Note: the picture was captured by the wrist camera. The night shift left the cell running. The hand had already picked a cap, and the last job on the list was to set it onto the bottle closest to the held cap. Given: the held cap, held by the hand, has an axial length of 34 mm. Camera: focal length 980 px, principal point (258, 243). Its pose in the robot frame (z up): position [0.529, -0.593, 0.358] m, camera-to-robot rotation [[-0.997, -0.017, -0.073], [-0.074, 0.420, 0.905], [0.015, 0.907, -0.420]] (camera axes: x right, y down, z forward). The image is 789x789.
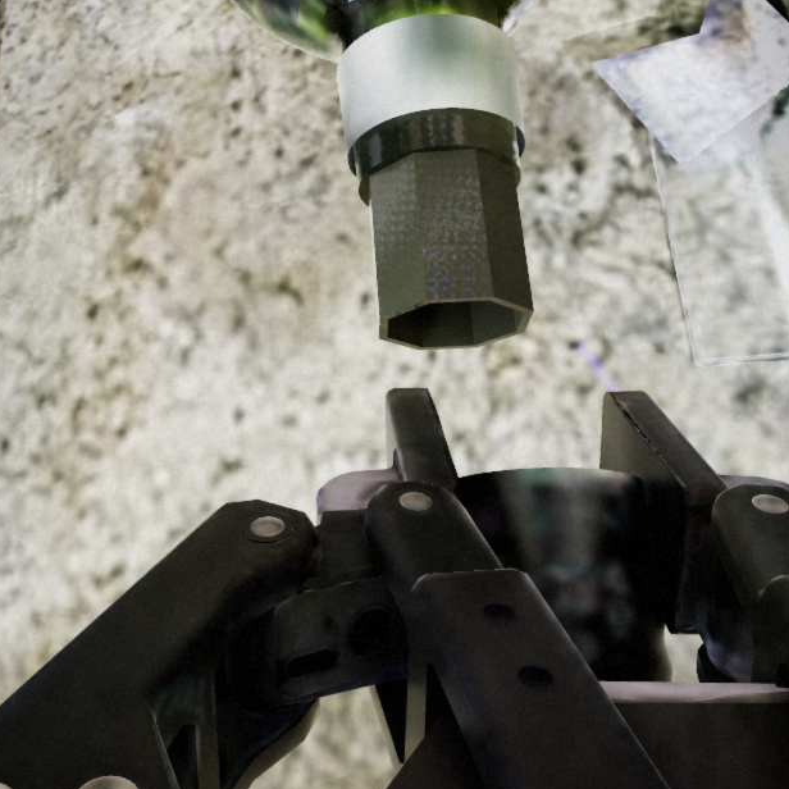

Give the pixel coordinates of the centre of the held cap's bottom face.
(536, 488)

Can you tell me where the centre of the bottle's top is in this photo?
(453, 325)

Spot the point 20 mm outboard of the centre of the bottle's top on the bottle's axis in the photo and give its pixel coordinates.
(466, 449)

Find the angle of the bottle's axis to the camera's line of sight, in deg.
71

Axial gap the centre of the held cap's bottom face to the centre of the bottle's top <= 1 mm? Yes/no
no

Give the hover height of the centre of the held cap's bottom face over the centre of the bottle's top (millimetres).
25.5

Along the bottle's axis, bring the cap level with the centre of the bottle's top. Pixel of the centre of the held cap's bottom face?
(515, 331)

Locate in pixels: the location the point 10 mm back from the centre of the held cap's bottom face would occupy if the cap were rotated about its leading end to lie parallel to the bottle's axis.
(545, 556)

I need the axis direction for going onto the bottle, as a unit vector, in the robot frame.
[0.00, 0.00, -1.00]

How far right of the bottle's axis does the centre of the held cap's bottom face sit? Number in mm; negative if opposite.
+9.6

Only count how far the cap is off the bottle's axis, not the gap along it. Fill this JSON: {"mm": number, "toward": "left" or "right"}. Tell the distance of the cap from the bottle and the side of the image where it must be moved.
{"mm": 9.6, "toward": "left"}

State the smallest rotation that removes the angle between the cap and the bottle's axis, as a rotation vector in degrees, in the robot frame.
[0, -1, 0]

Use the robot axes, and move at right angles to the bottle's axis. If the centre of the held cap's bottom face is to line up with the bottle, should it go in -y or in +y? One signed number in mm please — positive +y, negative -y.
-2.5

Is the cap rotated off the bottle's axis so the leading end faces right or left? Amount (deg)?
1° right

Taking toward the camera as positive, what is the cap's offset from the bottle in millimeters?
-5.8 mm

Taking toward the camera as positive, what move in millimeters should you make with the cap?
5.8 mm
